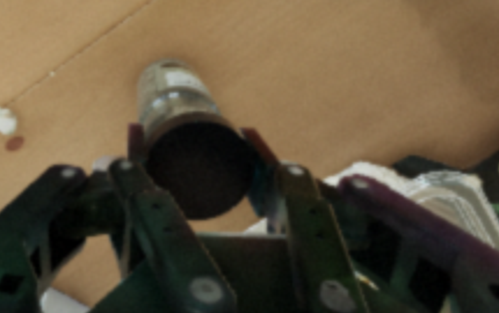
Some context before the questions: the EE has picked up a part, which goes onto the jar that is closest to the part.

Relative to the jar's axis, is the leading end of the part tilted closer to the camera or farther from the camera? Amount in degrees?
0°
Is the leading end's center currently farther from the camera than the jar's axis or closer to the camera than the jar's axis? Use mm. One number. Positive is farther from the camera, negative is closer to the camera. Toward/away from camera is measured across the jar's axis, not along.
6
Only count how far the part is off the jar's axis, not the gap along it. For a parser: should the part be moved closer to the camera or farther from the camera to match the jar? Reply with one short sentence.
It should be moved closer to the camera.
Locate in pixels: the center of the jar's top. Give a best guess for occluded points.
(184, 146)
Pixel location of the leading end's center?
(194, 160)
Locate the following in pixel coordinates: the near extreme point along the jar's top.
(172, 107)
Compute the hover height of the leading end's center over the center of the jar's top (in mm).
3
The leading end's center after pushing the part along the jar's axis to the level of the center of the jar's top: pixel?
(193, 157)
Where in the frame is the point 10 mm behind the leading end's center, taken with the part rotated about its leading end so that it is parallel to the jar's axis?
(198, 172)
